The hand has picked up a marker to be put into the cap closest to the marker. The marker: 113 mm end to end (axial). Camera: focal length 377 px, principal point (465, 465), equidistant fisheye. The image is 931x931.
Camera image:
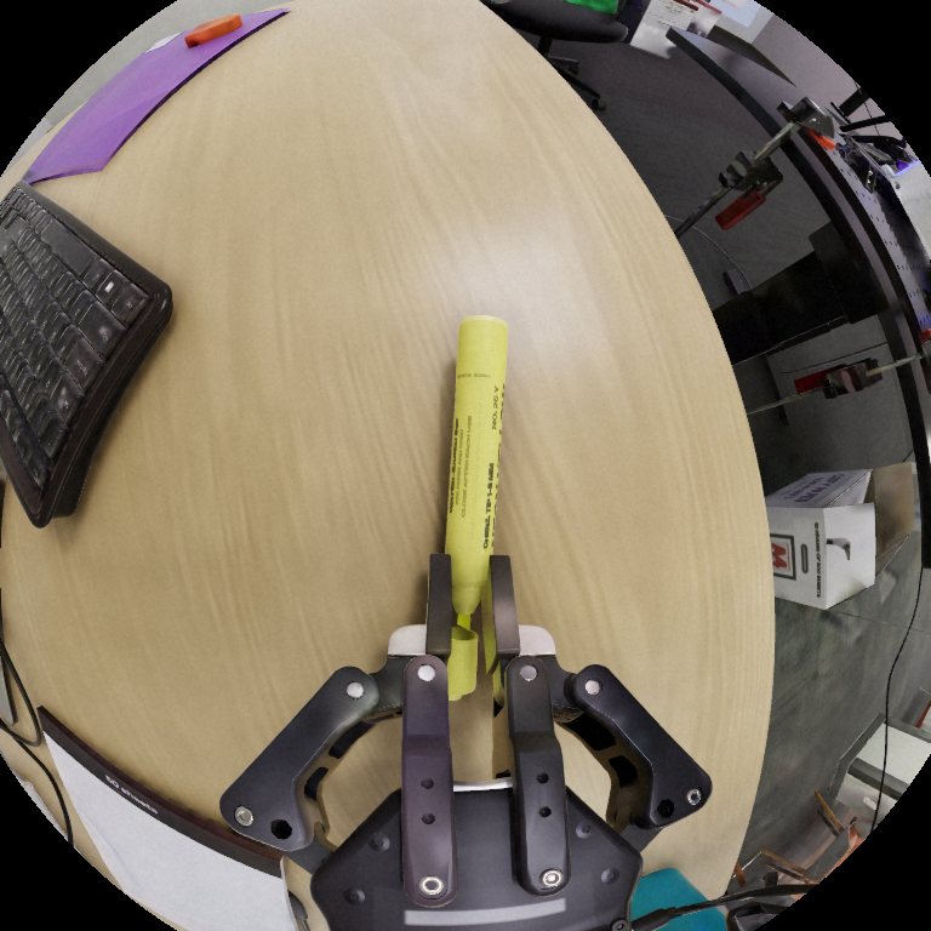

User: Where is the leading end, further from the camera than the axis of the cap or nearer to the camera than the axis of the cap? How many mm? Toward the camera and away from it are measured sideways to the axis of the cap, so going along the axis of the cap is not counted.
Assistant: 0 mm
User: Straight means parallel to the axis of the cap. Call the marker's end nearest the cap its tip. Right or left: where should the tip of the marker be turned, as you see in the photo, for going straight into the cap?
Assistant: left
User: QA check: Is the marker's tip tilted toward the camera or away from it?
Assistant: The tip is tilted 6° away from the camera.
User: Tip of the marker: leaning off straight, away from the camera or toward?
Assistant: Away
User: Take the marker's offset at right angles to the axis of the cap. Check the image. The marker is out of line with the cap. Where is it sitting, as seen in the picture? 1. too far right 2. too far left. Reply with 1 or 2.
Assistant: 1
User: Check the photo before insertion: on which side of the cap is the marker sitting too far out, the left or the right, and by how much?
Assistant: The right, 2 mm
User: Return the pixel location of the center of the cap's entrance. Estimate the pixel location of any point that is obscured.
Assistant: (458, 633)
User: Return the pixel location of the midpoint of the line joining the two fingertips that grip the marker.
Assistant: (466, 571)
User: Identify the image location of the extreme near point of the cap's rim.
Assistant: (457, 640)
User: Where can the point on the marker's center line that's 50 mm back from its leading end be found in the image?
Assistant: (475, 497)
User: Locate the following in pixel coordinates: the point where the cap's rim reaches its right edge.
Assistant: (476, 635)
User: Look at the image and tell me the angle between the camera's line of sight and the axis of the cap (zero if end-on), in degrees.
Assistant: 69 degrees
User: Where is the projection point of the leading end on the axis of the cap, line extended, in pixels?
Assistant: (459, 628)
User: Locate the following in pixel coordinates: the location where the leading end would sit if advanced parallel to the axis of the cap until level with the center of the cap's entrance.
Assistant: (465, 634)
